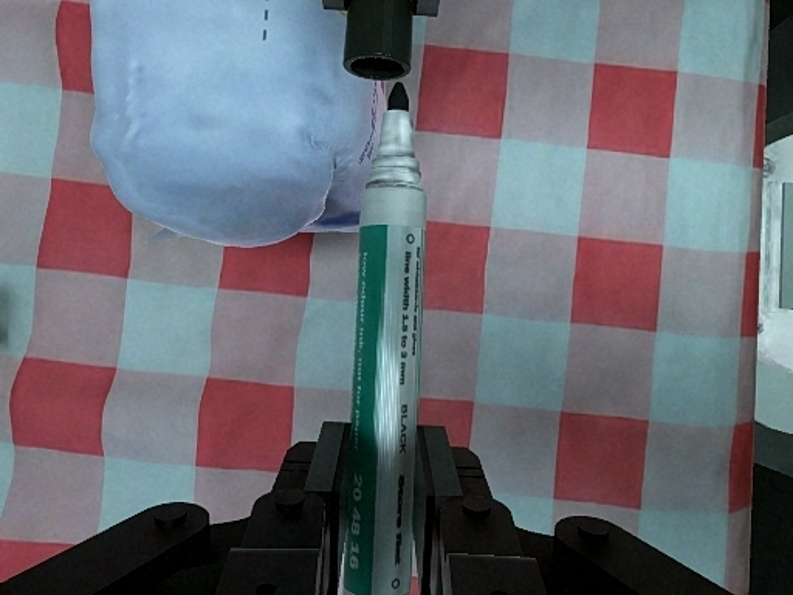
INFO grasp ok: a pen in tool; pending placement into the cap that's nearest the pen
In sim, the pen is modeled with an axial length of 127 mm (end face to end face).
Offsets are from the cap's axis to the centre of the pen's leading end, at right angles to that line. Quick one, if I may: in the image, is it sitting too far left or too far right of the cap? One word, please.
right

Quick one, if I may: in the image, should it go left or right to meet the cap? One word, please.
left

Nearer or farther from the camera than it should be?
farther

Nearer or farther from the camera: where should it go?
nearer

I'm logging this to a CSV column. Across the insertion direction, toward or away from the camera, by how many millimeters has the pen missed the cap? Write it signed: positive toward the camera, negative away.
-2.0
